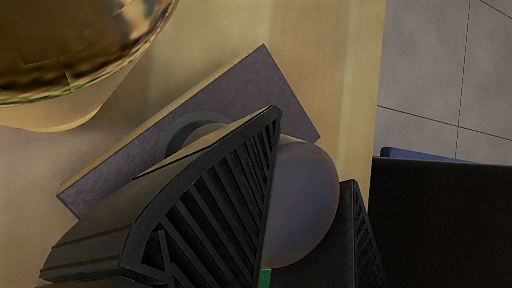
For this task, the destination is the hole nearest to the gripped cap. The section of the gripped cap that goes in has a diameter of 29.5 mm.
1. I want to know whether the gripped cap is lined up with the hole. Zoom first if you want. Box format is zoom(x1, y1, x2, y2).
zoom(80, 0, 330, 250)
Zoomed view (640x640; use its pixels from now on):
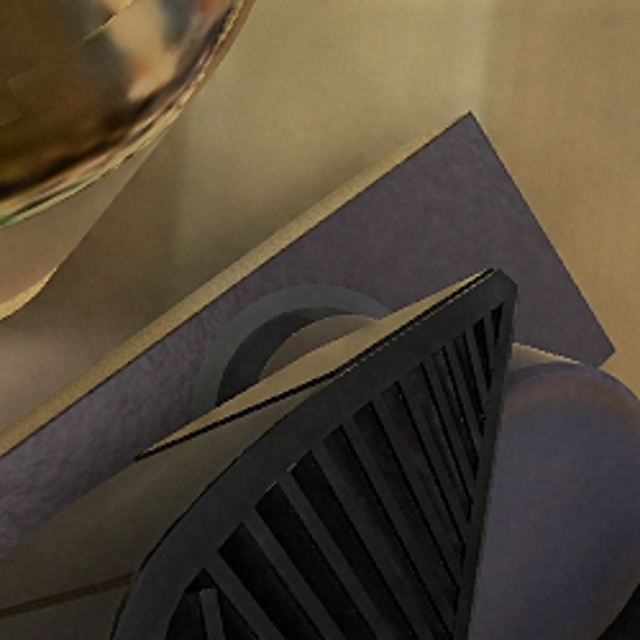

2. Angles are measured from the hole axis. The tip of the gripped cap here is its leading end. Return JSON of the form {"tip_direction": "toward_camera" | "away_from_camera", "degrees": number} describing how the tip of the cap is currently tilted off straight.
{"tip_direction": "toward_camera", "degrees": 7}

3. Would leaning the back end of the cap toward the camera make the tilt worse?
No

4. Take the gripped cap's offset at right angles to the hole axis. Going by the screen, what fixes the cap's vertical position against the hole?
Bring it lower

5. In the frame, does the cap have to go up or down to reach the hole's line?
It has to go down in the frame.

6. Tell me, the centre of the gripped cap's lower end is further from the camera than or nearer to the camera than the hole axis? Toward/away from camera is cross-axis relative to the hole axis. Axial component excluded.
nearer

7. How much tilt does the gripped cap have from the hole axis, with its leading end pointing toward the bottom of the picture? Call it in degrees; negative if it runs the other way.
-12

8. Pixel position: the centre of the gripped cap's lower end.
[342, 409]

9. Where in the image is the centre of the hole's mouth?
[322, 413]

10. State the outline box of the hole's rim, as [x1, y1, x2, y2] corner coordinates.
[216, 306, 417, 519]

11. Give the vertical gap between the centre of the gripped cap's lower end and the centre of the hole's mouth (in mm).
14 mm

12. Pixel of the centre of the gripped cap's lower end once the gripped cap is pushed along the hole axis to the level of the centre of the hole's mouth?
[308, 404]
